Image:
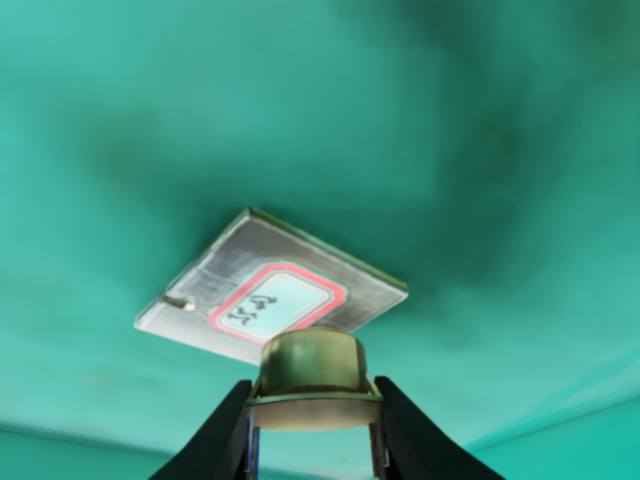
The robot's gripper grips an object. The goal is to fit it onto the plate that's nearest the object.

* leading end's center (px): (312, 345)
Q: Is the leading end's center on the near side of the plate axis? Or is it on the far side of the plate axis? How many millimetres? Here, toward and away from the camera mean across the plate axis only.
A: near side, 2 mm
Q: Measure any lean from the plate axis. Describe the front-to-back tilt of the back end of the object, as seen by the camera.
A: Leaning away from the camera
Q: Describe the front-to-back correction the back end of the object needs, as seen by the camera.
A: Leaning toward the camera
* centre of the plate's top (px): (265, 312)
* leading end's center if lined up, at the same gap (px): (263, 347)
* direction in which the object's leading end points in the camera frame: [-0.04, -0.81, 0.59]
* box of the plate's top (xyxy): [131, 210, 412, 375]
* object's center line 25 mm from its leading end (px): (315, 452)
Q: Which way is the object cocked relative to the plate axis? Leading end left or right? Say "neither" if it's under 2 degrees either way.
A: neither
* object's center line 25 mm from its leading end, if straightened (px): (313, 449)
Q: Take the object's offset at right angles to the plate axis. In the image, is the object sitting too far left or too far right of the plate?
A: Right
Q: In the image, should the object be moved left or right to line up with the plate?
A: Left
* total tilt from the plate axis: 5.4 degrees
